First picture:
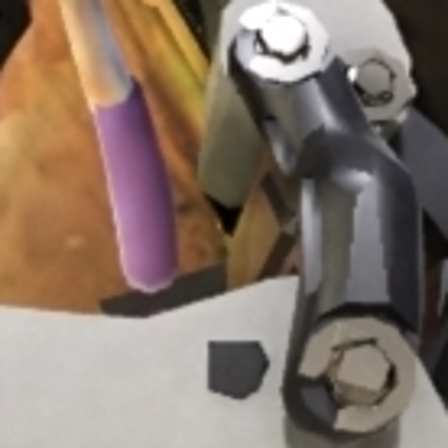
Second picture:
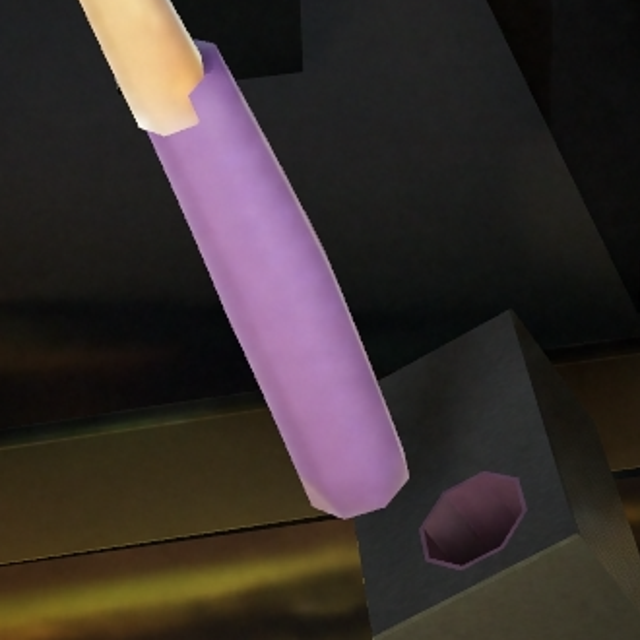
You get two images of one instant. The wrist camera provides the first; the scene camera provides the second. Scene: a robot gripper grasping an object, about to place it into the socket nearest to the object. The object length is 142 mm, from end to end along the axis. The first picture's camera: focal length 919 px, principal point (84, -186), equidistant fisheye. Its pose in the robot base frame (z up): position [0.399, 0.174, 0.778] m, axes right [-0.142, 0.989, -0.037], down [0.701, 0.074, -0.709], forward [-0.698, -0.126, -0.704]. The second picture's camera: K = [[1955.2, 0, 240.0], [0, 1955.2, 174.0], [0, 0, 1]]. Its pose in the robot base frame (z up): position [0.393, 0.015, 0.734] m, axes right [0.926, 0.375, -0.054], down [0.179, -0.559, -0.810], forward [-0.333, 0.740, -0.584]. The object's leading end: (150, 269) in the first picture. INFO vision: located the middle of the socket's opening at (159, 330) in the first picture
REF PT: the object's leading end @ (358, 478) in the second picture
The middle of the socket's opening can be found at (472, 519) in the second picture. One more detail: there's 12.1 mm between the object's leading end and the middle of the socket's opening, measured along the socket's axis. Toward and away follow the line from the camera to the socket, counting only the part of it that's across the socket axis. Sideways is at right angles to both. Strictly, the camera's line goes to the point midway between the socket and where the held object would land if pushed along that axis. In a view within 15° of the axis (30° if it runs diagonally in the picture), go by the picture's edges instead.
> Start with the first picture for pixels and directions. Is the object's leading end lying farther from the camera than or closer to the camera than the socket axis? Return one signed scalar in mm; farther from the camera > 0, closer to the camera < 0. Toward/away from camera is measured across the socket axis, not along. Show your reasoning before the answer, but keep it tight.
The first picture: leading end at (150, 269), socket at (159, 330)
The second picture: leading end at (358, 478), socket at (472, 519)
Let g be the gap along the axis, d the offset away from the first picture's camera, and s the offset to the right in the first picture
s ≈ -0.3 mm
In the first picture it looks 14.6 mm out along the axis: 0.68 g + 0.73 d = 14.6
In the second picture it looks -7.5 mm across the axis (right is positive): -0.85 d + 0.53 s = -7.5
Solving: g = 12.2 mm, d = 8.6 mm
Answer: 8.6
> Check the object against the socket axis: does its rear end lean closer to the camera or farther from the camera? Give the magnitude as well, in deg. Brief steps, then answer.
If it were straight, the object would be seen about 47° from end-on
It's seen about 31° from end-on
Its rear end leans 47 - 31 = 16° closer to the camera, so its leading end points farther from the camera
Answer: 16° closer
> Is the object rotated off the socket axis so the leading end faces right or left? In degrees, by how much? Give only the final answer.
0°
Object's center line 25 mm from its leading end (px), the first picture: (144, 210)
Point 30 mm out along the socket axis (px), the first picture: (148, 237)
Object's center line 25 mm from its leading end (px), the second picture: (296, 326)
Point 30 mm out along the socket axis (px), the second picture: (341, 356)
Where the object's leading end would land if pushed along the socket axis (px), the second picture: (409, 540)
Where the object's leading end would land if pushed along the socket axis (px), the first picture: (155, 304)
